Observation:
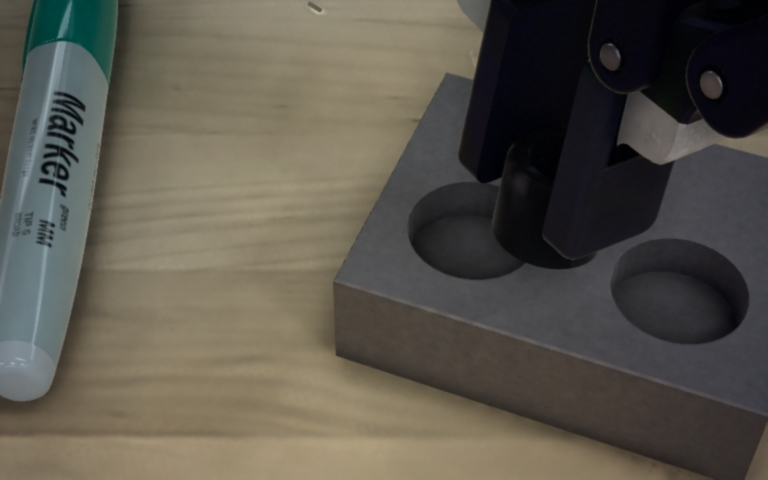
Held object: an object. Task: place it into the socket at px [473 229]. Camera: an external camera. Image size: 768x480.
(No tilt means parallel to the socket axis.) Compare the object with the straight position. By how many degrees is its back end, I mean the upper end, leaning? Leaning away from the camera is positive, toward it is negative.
+8°

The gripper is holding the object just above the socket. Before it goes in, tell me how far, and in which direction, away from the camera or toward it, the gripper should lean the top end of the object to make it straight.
8 degrees, toward the camera

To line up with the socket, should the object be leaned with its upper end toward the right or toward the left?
Its upper end should be leaned toward the left.

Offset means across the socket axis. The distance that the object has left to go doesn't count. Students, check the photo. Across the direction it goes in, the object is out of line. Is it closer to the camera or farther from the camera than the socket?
Closer

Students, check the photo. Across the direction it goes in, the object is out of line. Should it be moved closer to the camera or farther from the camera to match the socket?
Farther

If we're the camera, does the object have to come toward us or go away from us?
away from us

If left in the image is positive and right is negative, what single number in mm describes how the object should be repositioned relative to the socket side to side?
+14 mm
